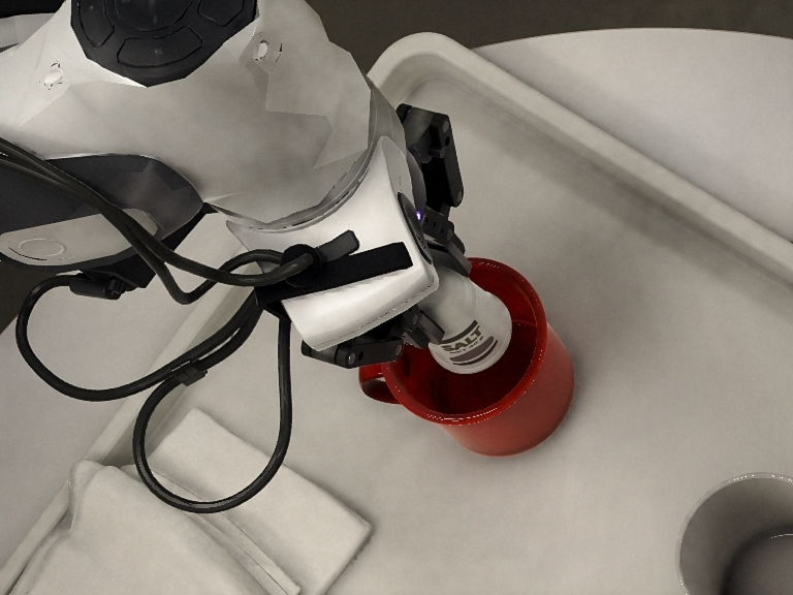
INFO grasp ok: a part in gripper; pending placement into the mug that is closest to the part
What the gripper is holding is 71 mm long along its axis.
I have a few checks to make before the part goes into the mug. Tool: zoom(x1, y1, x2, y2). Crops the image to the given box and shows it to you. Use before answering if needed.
zoom(420, 190, 690, 460)
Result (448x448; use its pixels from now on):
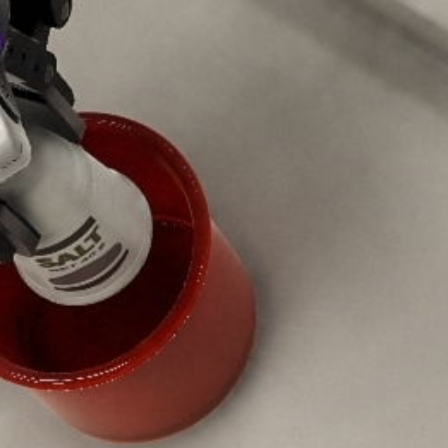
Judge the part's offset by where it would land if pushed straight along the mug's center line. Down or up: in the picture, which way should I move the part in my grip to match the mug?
down
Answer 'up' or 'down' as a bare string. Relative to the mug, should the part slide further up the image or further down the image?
down
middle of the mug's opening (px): (69, 246)
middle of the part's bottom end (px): (83, 236)
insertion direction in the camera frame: [0.33, 0.34, 0.88]
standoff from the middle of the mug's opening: 2.4 mm
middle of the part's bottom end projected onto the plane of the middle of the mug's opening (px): (85, 239)
